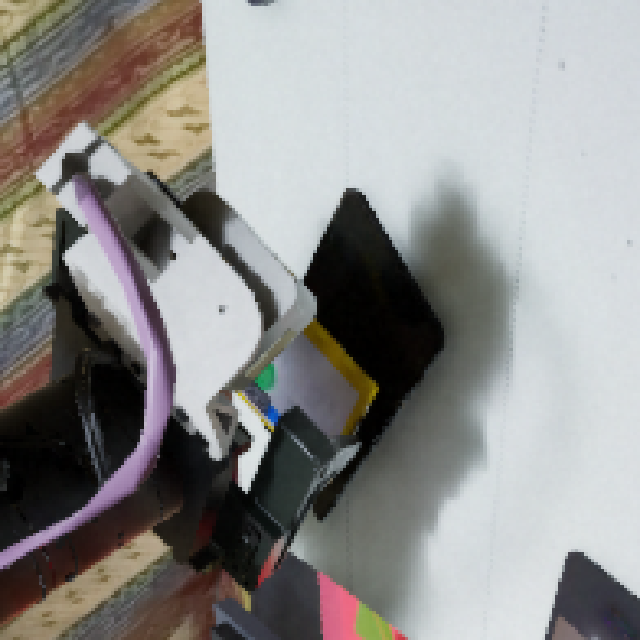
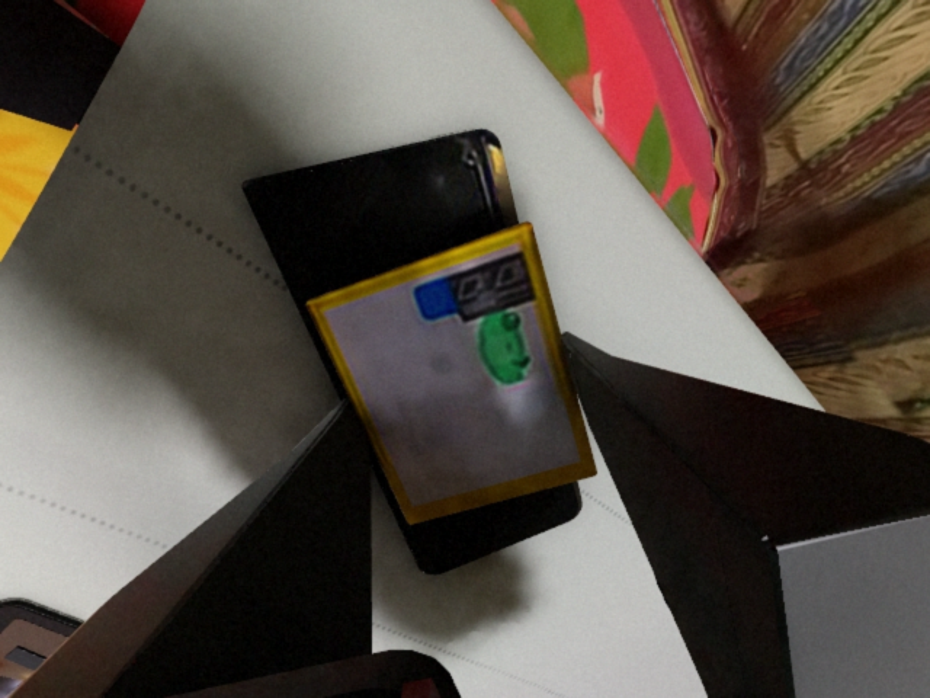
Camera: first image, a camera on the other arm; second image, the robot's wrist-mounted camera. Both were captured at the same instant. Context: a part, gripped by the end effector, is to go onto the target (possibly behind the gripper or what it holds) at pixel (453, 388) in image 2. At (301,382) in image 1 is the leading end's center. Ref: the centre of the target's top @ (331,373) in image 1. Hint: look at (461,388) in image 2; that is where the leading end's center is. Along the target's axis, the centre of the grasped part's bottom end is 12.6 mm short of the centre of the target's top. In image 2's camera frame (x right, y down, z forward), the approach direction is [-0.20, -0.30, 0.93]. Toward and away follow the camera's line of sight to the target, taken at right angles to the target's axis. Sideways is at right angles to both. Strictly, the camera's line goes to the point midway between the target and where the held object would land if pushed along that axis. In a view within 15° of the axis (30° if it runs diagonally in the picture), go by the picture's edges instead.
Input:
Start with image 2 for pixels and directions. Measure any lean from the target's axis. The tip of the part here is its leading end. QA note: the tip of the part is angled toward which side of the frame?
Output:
Right
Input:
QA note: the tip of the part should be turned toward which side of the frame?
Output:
Left
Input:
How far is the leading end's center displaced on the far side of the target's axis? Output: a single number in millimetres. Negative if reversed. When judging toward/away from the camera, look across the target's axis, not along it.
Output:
-4.9
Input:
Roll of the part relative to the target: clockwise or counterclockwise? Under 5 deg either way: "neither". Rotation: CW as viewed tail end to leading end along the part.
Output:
neither
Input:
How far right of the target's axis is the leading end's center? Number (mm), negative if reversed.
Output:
2.6
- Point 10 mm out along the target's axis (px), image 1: (312,378)
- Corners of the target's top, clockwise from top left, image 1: (347,178), (445,341), (319,524), (243,398)
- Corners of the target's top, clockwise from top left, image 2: (237,184), (495,110), (587,516), (423,583)
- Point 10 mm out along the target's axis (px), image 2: (458,401)
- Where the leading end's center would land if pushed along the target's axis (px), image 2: (454,373)
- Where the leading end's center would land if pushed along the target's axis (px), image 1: (325,376)
